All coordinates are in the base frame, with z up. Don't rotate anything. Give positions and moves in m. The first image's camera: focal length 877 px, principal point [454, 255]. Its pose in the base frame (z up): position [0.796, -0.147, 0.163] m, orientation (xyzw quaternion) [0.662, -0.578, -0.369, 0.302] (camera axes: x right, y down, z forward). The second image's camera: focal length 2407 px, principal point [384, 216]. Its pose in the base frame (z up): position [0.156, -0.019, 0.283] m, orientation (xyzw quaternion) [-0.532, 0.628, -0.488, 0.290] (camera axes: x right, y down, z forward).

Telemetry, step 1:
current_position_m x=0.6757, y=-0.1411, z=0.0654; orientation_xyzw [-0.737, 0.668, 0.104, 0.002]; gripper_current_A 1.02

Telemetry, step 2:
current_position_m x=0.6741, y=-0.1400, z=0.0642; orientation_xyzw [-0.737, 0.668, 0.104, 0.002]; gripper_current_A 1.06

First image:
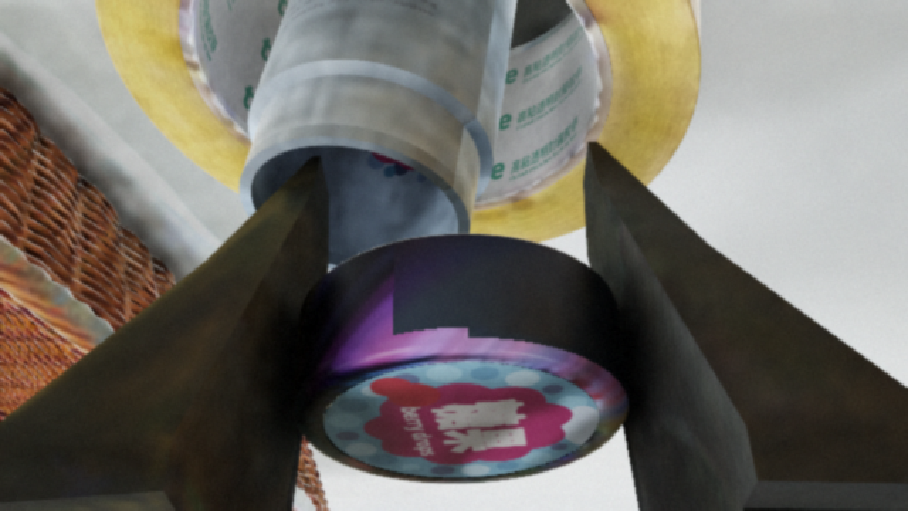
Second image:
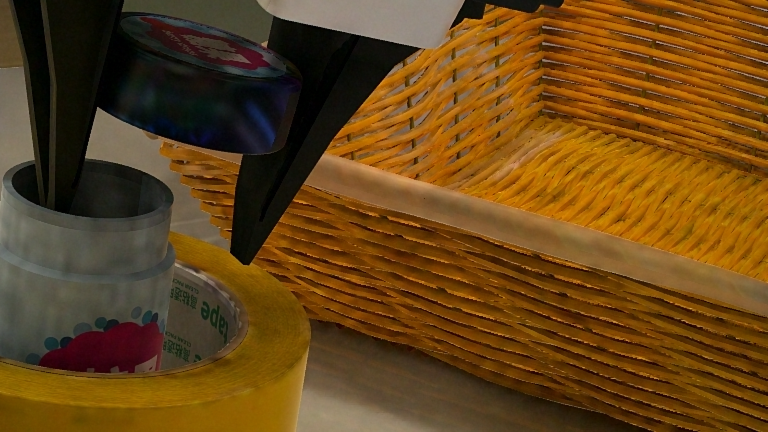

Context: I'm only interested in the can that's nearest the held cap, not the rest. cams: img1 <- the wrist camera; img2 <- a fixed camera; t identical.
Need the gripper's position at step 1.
x=0.6757, y=-0.1411, z=0.0654
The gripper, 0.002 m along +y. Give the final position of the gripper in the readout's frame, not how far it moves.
x=0.6741, y=-0.1380, z=0.0642
